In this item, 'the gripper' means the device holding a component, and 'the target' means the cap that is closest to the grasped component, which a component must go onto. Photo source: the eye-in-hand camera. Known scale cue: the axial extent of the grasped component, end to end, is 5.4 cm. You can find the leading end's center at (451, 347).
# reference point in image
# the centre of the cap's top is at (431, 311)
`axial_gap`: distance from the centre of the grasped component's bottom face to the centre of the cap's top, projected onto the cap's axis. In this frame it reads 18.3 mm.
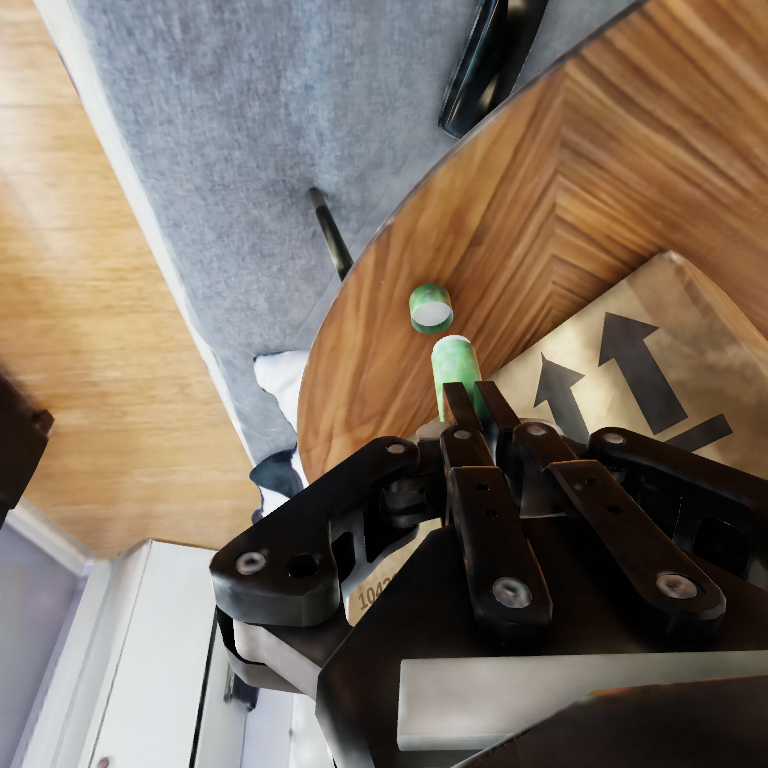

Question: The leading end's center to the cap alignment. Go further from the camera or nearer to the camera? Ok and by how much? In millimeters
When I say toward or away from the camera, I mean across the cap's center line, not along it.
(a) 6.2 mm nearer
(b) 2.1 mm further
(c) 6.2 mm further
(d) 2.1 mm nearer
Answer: a

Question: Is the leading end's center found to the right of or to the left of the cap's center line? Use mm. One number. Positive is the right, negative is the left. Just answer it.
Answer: 5.7

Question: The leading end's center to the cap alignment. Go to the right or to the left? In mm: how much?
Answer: 5.7 mm left

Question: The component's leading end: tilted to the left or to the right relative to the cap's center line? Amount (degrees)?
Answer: 0°

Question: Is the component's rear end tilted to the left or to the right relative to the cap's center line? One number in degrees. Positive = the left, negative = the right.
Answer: 0

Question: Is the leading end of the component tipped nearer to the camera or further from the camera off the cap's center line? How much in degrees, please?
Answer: 1° nearer
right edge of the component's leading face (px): (471, 343)
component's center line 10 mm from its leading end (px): (455, 364)
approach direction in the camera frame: [-0.04, -0.74, 0.68]
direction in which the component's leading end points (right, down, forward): [-0.04, -0.74, 0.67]
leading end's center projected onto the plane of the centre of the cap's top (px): (445, 319)
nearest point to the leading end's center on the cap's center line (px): (436, 339)
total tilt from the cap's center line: 1°
